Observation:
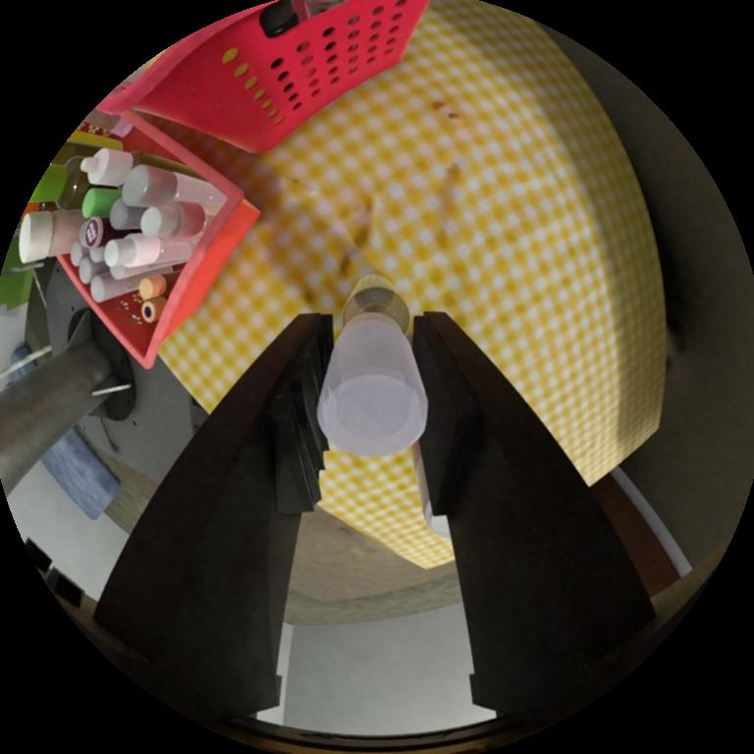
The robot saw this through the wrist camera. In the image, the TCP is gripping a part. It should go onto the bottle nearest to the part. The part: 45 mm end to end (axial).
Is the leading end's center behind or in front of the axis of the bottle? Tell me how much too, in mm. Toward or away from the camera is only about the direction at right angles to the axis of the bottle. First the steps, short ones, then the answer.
Leading end at (371, 343), bottle at (376, 325)
Gap along the axis ≈ 15.3 mm
Pushed straight on, it lands at (371, 331)
Its miss has a component of 5.7 px away from the viewer
Scale that way ≈ 2.33 px/mm
Offset = 5.7 / 2.33 = 2.4 mm
Final answer: 2.4 mm behind
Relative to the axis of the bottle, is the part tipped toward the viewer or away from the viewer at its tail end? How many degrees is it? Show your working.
If it were straight, the part would be seen about 19° from end-on
It's seen about 21° from end-on
Its tail end leans 21 - 19 = 2° away from the viewer, so its leading end points toward the viewer
Final answer: 2° away
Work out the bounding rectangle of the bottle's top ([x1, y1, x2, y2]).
[355, 304, 398, 346]
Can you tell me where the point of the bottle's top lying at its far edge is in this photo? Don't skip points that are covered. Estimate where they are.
(377, 346)
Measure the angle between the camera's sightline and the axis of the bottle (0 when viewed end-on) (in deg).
15
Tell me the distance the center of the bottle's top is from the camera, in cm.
11.1 cm
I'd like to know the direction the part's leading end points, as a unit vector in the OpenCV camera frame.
[-0.02, -0.47, 0.88]
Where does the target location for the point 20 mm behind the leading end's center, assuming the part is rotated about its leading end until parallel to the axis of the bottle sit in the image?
(372, 365)
